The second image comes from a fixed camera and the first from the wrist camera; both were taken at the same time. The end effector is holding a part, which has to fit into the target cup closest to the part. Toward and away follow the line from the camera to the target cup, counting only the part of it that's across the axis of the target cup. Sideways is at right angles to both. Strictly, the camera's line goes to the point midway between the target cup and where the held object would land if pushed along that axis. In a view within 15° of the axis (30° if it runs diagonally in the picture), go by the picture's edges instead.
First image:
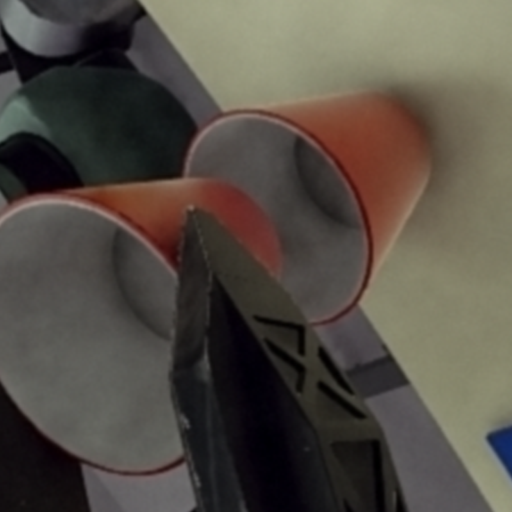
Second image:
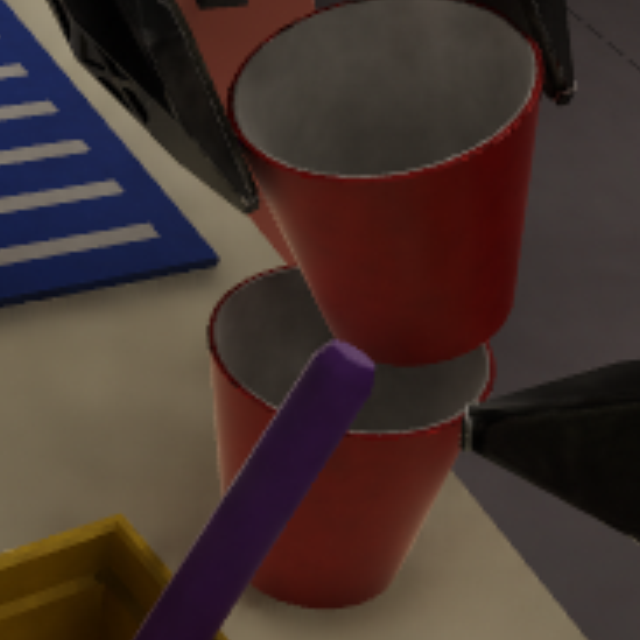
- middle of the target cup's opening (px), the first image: [268, 223]
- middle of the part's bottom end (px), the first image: [210, 252]
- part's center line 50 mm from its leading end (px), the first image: [79, 345]
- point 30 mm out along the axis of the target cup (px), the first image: [178, 286]
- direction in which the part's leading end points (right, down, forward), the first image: [0.47, -0.31, 0.83]
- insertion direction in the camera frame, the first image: [0.67, -0.43, 0.60]
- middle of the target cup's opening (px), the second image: [352, 344]
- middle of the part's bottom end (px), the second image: [419, 300]
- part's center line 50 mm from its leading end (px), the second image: [383, 81]
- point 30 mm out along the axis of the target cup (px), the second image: [379, 209]
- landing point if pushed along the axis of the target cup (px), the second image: [410, 342]
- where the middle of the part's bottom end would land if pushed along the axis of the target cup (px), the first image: [237, 234]

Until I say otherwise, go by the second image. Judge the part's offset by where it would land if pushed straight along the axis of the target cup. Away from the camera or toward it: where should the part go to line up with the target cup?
Toward it

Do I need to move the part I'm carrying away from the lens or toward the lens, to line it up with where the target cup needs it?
I need to move it toward the lens.

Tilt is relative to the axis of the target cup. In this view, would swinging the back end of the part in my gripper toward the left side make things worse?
Yes

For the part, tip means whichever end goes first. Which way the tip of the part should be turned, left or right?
It should be turned to the left.

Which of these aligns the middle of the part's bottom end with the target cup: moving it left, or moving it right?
left

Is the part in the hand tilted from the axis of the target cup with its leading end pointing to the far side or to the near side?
far side
